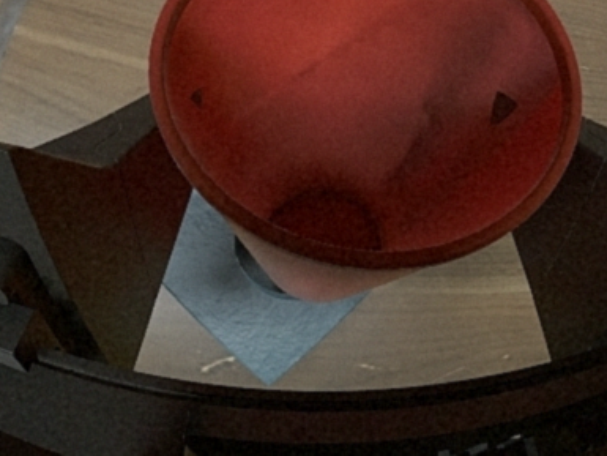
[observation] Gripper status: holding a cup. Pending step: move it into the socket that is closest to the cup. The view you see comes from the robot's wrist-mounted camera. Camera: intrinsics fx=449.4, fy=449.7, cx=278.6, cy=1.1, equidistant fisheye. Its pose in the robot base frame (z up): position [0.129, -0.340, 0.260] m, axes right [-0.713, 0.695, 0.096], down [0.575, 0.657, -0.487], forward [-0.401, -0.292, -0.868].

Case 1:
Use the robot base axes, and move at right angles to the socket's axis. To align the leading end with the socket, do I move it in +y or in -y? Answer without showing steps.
-y
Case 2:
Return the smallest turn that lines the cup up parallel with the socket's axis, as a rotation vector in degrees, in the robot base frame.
[-15, 7, 0]
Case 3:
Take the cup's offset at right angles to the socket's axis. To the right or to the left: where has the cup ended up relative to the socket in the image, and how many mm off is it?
To the right, 7.6 mm
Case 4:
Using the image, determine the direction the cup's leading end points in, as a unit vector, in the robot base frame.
[0.11, 0.27, -0.96]
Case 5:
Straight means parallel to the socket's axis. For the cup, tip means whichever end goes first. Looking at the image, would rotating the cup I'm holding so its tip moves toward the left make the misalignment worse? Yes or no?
No
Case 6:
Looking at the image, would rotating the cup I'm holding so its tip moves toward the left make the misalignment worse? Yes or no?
No
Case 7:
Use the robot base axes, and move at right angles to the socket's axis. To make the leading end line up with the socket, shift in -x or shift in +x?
+x
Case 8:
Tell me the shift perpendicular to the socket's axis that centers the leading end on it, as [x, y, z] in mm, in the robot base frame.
[4.8, -5.9, 0.0]
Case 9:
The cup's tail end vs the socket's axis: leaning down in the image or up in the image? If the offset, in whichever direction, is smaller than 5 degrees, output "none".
up
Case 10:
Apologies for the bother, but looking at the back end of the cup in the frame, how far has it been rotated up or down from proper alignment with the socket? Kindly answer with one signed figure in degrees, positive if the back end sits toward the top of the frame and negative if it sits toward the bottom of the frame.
+16°
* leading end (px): x=321, y=245
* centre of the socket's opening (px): x=296, y=242
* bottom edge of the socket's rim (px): x=296, y=300
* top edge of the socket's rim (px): x=295, y=184
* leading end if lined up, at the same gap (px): x=303, y=243
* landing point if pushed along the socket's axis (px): x=312, y=244
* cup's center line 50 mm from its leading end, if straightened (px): x=350, y=248
